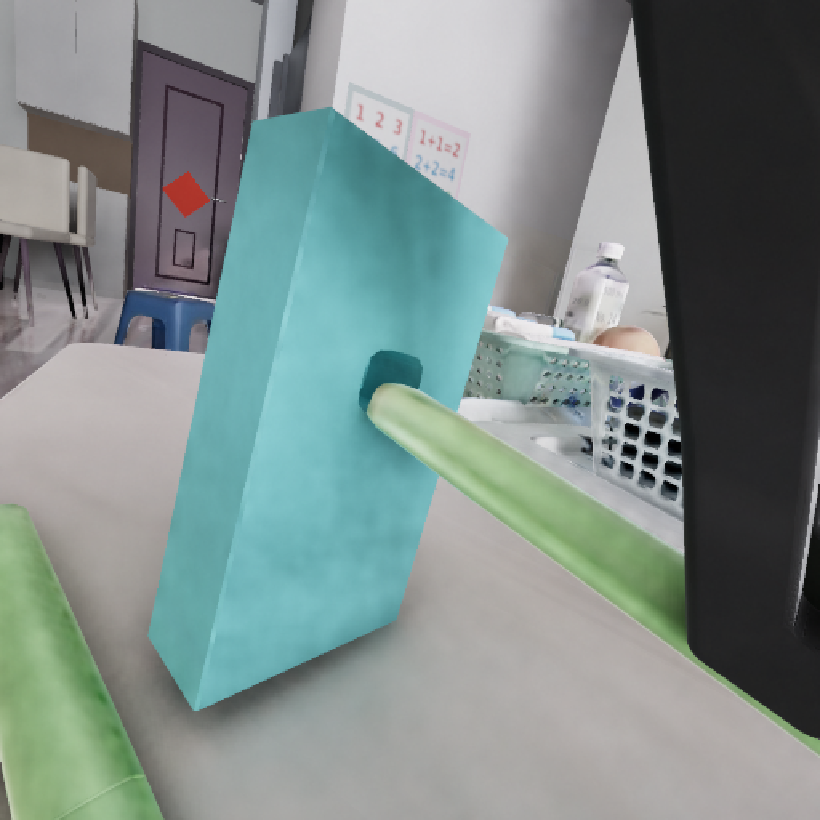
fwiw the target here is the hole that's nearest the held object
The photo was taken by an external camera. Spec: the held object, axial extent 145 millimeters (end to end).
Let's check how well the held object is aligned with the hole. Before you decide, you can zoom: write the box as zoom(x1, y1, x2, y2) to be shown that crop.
zoom(240, 230, 610, 600)
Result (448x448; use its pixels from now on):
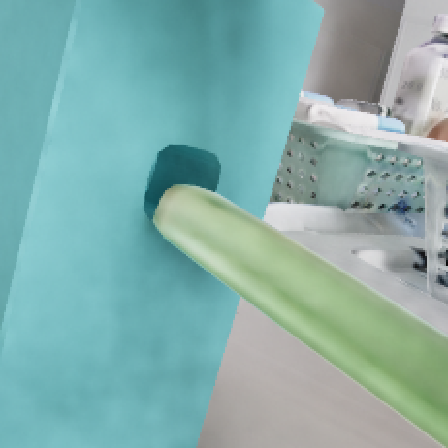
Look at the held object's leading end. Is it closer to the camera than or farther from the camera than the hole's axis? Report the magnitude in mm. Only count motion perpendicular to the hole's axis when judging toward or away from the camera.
4.2 mm closer
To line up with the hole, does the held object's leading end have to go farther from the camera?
yes
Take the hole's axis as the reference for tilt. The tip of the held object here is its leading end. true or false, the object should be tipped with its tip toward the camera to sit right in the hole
false
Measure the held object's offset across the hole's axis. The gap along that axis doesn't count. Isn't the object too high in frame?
No
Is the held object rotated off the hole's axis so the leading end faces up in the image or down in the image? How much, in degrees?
10° up
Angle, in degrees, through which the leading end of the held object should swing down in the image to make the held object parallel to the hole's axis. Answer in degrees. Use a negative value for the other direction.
10
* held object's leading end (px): (175, 204)
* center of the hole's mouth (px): (184, 186)
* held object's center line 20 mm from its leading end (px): (262, 263)
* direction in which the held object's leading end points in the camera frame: [-0.72, -0.48, 0.50]
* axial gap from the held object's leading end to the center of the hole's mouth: 3.3 mm
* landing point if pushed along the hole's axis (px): (163, 198)
